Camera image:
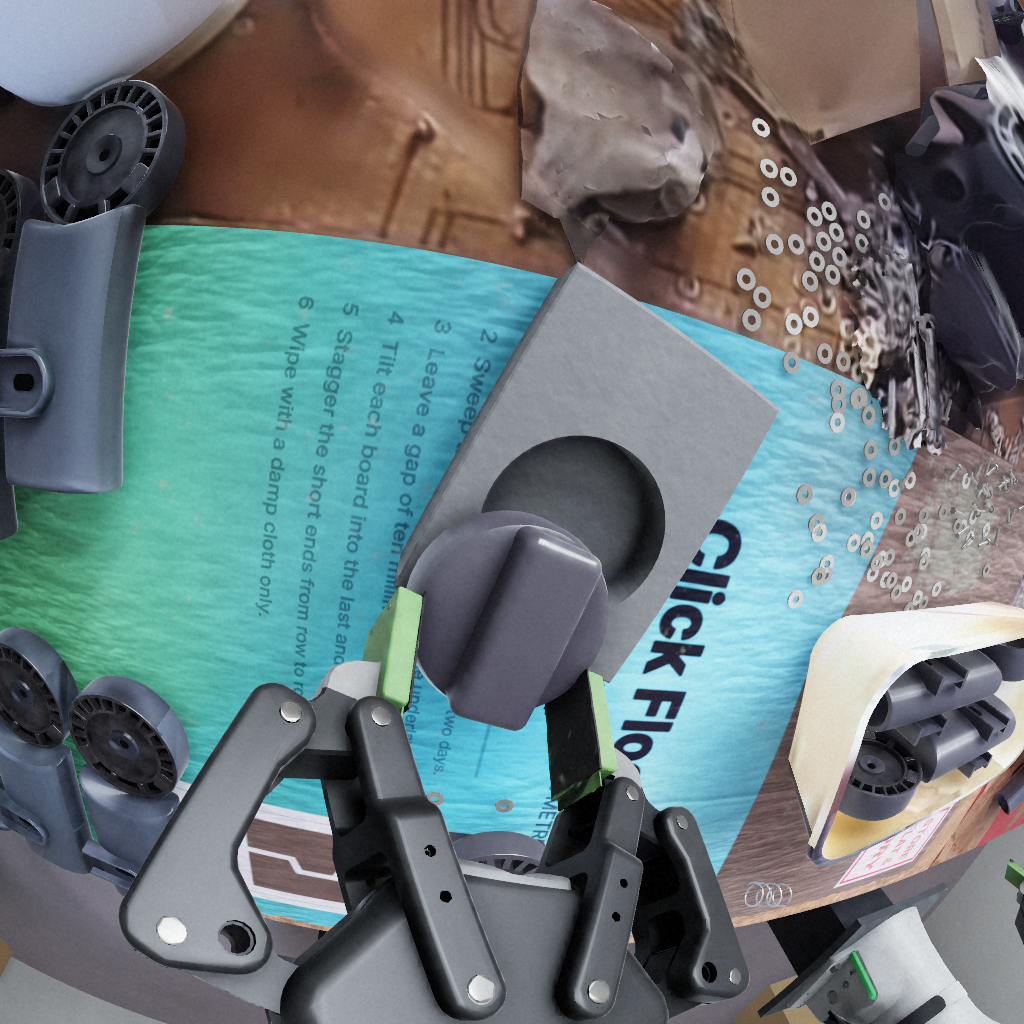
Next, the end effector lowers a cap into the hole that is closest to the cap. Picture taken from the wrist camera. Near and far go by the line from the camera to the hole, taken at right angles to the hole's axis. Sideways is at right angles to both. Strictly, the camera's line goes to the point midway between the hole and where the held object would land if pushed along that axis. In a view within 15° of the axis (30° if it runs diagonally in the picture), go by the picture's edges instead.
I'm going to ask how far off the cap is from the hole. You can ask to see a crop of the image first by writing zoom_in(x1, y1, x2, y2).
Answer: zoom_in(150, 190, 740, 780)
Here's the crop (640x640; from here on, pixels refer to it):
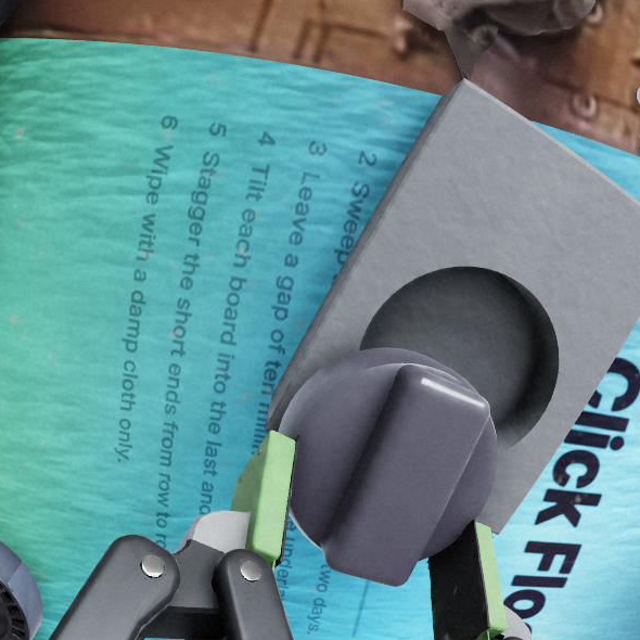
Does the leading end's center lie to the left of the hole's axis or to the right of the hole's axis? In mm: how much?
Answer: left, 31.6 mm
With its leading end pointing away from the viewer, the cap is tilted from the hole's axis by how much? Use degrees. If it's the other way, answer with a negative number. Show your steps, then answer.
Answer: Leading end at [381, 452]
30 mm back along its center line: [411, 491]
If it were straight, that would be at [394, 503]
The difference has a component of 2.2 px toward the viewer
At about 3.51 px/mm, that's 2.2 / 3.51 = 0.6 mm
Its rear end leans asin(0.6 / 30) = 1° that way, so its leading end points away from the viewer
Answer: 1
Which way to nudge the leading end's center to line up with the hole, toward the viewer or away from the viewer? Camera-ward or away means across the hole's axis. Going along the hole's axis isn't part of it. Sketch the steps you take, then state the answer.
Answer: Leading end at [381, 452], hole at [461, 371]
Gap along the axis ≈ 7.4 mm
Pushed straight in, it lands at [379, 441]
Its miss has a component of 27.9 px away from the viewer
Scale that way ≈ 3.06 px/mm
Offset = 27.9 / 3.06 = 9.1 mm
Answer: toward
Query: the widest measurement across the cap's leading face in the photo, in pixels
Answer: 210 px
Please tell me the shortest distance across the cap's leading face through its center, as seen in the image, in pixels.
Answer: 191 px
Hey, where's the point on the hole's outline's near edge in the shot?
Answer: [419, 276]
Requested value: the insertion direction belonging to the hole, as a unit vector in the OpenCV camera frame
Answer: [-0.12, -0.26, 0.96]
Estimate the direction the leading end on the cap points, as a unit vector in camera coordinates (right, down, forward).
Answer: [-0.26, -0.16, 0.95]
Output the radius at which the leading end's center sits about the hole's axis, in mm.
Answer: 32.9 mm
